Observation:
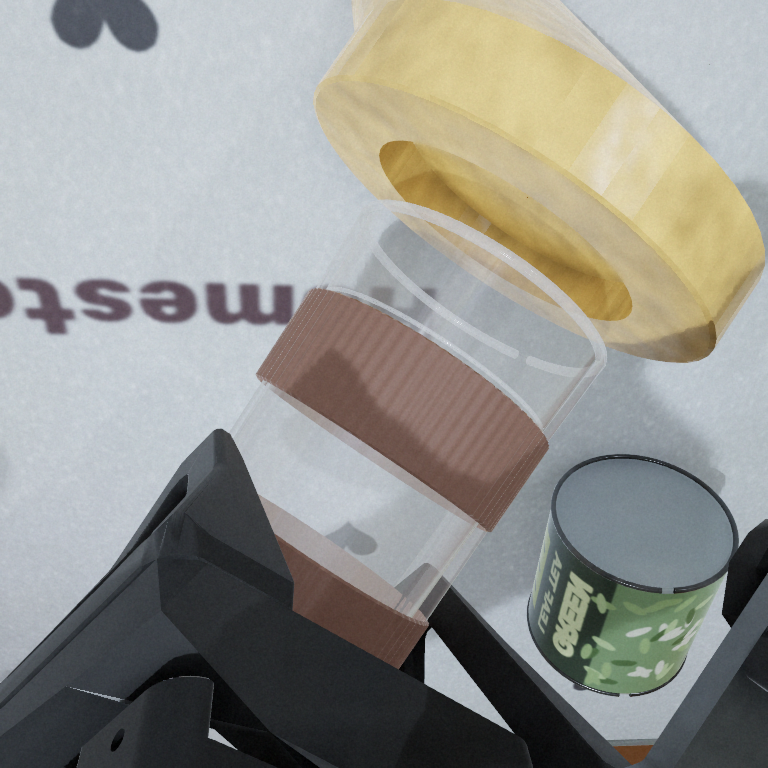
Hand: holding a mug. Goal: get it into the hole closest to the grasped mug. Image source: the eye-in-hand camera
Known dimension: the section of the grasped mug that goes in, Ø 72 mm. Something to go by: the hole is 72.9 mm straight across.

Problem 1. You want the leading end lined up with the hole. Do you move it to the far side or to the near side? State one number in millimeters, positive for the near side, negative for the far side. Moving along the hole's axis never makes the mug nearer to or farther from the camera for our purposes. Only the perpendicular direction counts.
4.5
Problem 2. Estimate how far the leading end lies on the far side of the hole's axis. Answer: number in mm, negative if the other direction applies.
4.5
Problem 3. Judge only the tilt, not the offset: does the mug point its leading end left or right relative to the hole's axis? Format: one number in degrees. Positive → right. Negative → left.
0
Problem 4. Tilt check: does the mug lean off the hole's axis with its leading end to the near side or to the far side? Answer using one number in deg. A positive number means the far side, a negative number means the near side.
5
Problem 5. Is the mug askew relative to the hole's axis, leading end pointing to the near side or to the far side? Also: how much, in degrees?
Far side, 5 degrees
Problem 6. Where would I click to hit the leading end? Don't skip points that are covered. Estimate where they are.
(480, 290)
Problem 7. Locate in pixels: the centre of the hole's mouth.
(500, 237)
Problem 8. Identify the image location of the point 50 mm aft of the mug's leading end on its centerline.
(370, 455)
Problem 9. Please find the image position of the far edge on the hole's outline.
(482, 265)
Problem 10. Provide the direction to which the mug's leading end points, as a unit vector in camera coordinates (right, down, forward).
[0.55, -0.82, 0.13]
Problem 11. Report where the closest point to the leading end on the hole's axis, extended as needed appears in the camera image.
(471, 280)
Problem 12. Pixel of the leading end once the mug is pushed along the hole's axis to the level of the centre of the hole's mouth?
(508, 248)
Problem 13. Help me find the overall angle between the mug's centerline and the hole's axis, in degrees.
6 degrees
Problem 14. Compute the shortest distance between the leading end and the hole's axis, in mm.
5.5 mm
